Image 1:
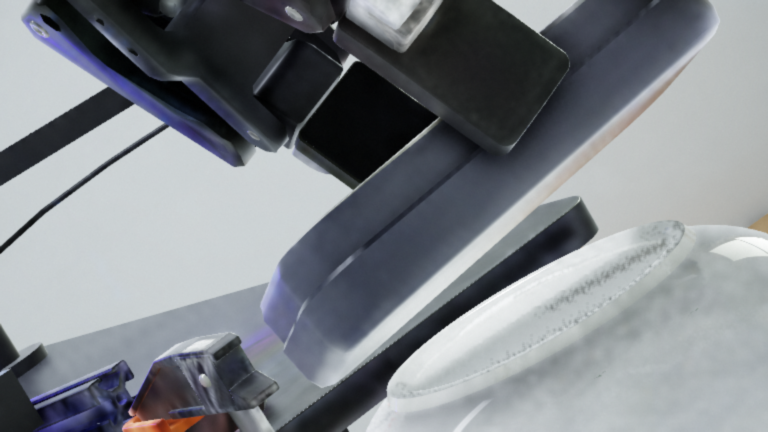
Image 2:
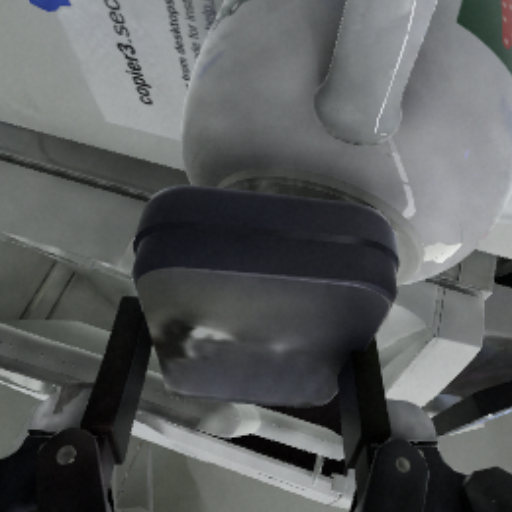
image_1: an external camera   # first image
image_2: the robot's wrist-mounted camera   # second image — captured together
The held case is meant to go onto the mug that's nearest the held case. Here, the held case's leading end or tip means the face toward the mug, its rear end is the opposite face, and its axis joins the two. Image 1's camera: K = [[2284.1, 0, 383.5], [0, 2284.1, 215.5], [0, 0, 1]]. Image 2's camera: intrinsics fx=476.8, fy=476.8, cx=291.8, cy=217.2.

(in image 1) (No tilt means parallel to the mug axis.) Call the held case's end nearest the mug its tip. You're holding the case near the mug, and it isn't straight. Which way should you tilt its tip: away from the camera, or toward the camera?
away
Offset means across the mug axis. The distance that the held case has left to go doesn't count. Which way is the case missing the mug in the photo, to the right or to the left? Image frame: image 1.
It's missing it to the right.
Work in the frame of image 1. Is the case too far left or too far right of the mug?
right
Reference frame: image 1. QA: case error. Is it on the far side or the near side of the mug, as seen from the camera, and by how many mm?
Near side, 7.8 mm
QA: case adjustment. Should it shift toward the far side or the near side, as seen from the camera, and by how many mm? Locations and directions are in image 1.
Far side, 7.8 mm
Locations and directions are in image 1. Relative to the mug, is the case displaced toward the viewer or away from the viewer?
Toward the viewer
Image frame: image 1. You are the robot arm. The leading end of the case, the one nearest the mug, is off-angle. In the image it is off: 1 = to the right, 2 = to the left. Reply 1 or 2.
1
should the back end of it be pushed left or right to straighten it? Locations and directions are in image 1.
right
